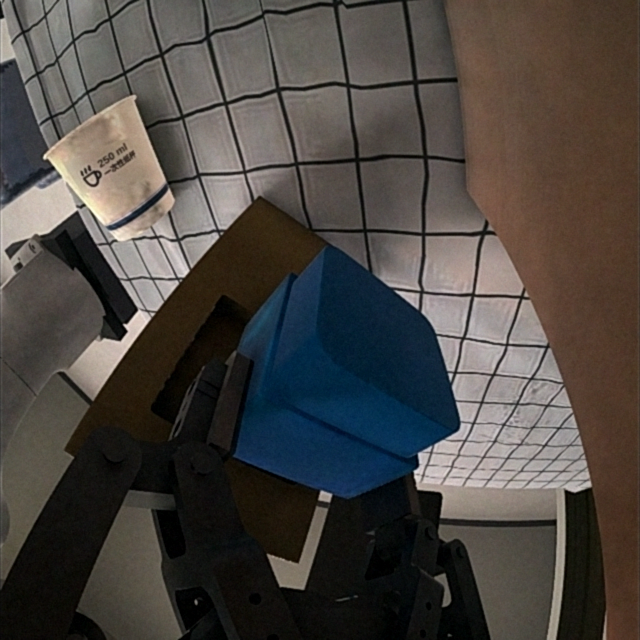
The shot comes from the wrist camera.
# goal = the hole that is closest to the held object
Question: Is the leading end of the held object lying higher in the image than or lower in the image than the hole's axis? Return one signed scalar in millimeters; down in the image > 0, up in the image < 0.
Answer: +11.6
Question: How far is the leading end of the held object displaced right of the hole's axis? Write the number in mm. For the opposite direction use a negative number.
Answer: +14.8
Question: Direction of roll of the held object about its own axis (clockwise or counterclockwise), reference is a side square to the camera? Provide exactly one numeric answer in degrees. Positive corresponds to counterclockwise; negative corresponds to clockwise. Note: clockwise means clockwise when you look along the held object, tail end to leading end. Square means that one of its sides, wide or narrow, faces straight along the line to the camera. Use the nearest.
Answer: +35
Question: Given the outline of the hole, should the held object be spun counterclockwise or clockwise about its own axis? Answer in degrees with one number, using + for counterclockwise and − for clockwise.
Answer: -5
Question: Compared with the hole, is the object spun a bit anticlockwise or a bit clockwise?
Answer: anticlockwise
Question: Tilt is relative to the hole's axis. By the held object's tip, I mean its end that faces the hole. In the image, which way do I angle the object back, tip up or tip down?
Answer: Tip up
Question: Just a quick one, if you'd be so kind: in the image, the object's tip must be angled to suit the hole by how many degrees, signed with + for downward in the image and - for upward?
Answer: -12°
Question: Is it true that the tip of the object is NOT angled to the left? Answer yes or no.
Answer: no
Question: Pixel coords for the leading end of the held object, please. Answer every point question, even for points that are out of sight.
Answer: (293, 409)
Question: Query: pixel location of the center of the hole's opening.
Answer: (254, 385)
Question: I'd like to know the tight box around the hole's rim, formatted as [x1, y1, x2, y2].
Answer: [148, 293, 334, 486]
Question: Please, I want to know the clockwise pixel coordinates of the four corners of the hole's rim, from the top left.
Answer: (222, 293), (334, 364), (295, 486), (148, 409)
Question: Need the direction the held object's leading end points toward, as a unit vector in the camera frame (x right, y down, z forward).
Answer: [-0.61, 0.60, 0.51]
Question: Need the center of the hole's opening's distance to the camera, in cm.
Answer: 14.8 cm
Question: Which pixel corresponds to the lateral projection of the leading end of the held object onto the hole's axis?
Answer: (263, 377)
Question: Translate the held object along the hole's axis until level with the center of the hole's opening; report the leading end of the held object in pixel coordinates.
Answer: (283, 416)
